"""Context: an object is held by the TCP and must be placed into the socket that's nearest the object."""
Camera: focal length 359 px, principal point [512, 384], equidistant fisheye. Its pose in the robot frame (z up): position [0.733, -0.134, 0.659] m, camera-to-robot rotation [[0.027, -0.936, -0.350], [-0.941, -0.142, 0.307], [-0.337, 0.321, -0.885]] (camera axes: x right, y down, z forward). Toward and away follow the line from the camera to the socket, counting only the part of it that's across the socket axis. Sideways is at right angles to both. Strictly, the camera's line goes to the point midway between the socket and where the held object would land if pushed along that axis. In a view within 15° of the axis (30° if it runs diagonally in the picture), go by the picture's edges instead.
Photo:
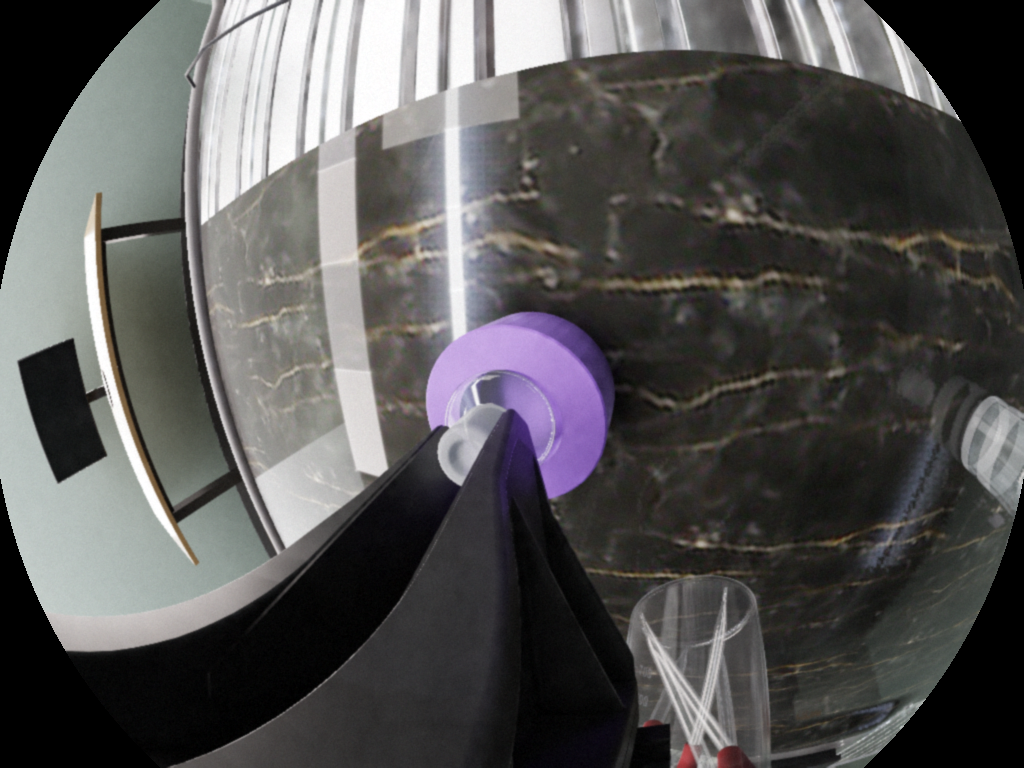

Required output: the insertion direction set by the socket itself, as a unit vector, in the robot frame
[0.00, 0.00, -1.00]

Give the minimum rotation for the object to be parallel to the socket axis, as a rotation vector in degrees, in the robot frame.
[-4, -7, 0]

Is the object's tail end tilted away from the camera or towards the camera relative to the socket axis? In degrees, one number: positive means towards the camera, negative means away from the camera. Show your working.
If it were straight, the object would be seen about 34° from end-on
It's seen about 25° from end-on
Its tail end leans 34 - 25 = 9° towards the camera, so its leading end points away from the camera
Answer: 9

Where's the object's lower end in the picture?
[501, 423]

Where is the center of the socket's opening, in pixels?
[508, 422]

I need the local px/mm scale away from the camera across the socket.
2.4

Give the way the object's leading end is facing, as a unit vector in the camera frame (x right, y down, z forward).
[0.26, -0.21, 0.94]

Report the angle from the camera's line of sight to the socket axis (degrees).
33

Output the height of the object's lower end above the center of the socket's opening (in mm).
4.2

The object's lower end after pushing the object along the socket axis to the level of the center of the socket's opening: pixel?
[505, 418]

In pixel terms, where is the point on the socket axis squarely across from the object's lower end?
[504, 427]
